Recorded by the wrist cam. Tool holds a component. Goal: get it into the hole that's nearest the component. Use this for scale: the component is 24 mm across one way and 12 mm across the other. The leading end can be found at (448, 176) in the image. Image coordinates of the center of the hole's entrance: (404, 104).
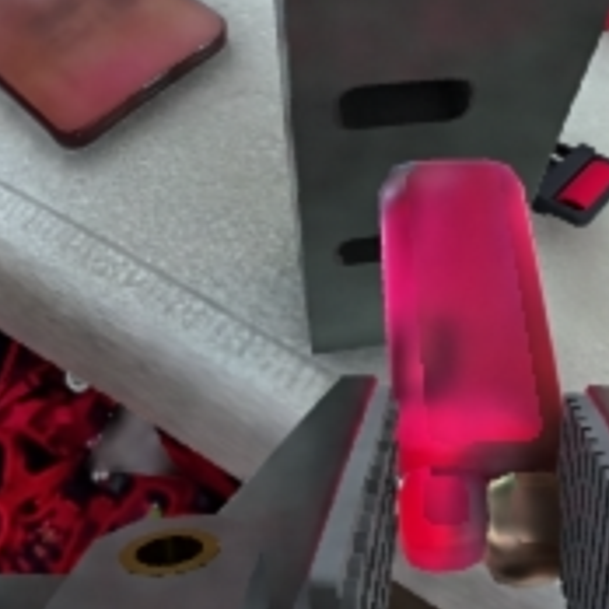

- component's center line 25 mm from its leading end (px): (461, 281)
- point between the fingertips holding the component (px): (478, 472)
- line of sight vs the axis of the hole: 51.0 deg
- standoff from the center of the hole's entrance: 20.9 mm
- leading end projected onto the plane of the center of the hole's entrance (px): (427, 90)

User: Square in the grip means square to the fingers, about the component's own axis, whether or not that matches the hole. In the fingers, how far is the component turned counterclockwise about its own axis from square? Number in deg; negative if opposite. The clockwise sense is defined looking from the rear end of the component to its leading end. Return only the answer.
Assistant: -1.2

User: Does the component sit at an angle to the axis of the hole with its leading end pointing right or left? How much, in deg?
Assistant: 4.3 deg right

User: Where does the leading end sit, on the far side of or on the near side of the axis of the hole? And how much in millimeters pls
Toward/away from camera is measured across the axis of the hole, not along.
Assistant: 2.6 mm to the near side

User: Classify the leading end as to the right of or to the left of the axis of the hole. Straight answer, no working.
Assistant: right

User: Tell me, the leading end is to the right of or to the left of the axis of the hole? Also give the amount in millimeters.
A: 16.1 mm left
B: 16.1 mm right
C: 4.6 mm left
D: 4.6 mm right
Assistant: D

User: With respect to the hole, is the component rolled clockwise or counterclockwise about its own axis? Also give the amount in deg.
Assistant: 2.5 deg counterclockwise

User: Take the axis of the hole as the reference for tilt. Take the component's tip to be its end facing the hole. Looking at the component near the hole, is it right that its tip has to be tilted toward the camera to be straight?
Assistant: Yes

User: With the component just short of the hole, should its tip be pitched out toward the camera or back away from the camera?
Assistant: Out toward the camera
